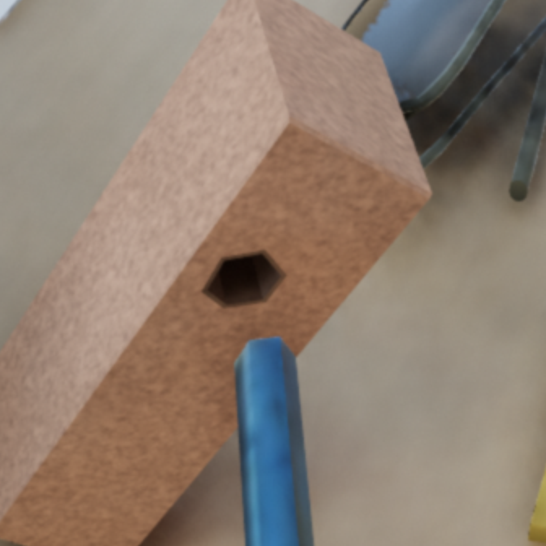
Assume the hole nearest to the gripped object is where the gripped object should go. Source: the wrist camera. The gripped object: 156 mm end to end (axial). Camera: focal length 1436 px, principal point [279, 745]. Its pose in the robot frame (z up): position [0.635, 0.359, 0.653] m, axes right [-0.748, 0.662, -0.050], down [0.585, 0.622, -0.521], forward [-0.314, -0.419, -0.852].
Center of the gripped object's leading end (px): [264, 354]
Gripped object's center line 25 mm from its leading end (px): [276, 501]
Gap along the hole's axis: 14.9 mm
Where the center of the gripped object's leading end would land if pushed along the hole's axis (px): [244, 274]
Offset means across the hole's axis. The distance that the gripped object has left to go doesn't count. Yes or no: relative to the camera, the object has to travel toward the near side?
No
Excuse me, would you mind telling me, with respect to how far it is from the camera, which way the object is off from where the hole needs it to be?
Too near the camera
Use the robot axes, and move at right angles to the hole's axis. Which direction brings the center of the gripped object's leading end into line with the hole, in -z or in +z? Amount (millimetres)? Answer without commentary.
-z, 0.8 mm
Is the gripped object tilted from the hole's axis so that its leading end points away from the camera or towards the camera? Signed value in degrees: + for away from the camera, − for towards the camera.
3
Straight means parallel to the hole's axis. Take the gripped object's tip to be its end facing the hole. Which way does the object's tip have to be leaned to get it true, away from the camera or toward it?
Toward
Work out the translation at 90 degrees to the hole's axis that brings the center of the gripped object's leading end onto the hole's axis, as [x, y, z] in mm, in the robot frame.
[0.1, -0.1, -0.8]
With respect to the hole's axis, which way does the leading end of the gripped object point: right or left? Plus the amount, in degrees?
Right, 6°
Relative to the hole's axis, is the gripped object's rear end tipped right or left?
Left
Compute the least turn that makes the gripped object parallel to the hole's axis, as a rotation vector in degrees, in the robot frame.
[-2, 1, 7]
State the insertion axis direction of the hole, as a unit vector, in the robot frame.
[-0.52, -0.86, 0.00]
